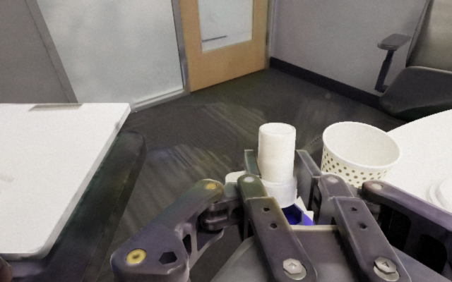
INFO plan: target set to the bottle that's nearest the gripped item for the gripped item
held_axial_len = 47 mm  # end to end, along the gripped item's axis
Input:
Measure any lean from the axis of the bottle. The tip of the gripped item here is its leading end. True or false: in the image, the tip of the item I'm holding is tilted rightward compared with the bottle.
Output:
True

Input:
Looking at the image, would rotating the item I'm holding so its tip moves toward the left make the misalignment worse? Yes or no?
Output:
No

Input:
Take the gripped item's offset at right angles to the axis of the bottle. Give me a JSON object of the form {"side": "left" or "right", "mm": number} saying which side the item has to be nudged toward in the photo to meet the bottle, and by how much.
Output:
{"side": "right", "mm": 10.6}

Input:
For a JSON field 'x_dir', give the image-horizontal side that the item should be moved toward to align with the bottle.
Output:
right

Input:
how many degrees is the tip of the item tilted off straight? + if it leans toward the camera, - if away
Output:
+13°

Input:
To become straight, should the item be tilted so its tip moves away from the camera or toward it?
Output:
It should be tilted so its tip moves away from the camera.
